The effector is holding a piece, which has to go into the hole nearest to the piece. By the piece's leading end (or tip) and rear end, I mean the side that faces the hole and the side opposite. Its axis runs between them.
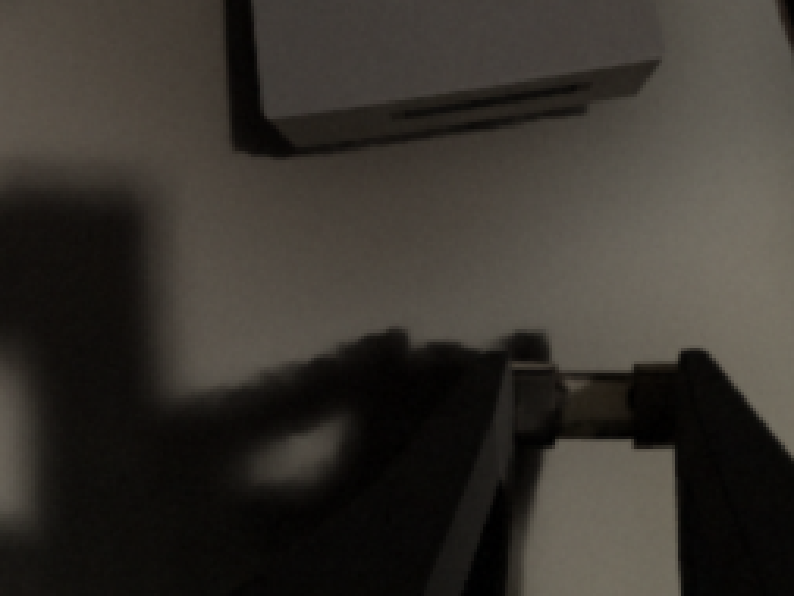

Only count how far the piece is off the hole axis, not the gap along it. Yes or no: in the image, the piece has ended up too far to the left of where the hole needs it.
No

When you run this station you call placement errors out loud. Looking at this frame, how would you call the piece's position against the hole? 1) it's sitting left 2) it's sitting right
2

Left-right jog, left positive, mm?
6.3 mm

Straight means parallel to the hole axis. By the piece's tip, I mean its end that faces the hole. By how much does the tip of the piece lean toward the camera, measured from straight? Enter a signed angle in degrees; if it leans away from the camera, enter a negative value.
-9°

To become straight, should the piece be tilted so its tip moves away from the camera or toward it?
It should be tilted so its tip moves toward the camera.

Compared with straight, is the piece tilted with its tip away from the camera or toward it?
It's tilted with its tip away from the camera.

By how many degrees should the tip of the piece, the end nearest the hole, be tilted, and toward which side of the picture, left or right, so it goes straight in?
12° to the left

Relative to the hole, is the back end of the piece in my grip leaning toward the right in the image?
No

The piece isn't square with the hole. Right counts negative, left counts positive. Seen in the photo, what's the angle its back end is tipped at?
12°
